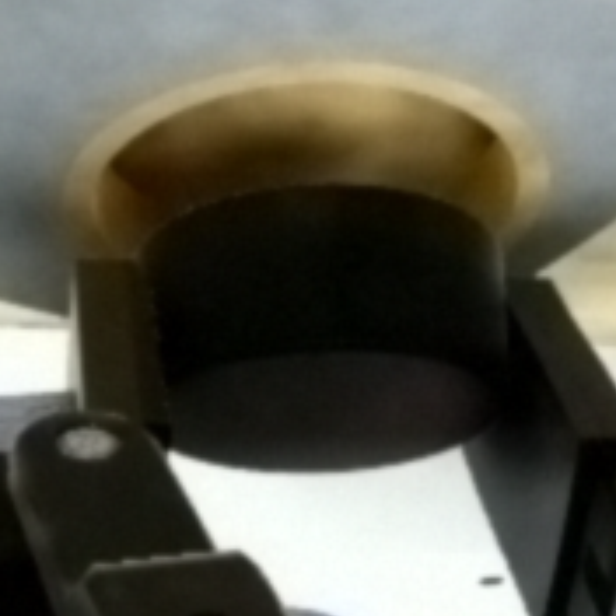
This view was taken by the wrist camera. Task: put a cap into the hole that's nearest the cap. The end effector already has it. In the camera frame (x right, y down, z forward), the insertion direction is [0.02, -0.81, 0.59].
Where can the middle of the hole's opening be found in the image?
(306, 205)

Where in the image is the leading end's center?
(316, 269)

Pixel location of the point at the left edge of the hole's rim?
(94, 220)

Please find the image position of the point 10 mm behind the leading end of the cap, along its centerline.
(319, 357)

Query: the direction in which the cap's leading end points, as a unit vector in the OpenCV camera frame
[0.03, -0.84, 0.54]

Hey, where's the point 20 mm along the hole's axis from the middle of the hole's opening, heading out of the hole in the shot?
(317, 382)

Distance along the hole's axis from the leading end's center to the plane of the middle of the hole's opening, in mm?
4.1 mm

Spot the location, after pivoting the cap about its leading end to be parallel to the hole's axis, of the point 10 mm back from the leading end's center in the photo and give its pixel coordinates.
(321, 355)

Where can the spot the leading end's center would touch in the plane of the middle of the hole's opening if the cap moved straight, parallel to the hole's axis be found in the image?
(313, 235)

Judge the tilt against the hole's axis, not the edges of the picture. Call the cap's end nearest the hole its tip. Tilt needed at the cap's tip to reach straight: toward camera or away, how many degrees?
Away, 3.4°

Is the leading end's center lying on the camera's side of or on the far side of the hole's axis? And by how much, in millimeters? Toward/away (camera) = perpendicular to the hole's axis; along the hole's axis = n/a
6.3 mm to the far side

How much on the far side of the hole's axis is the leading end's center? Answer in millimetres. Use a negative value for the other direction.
6.3
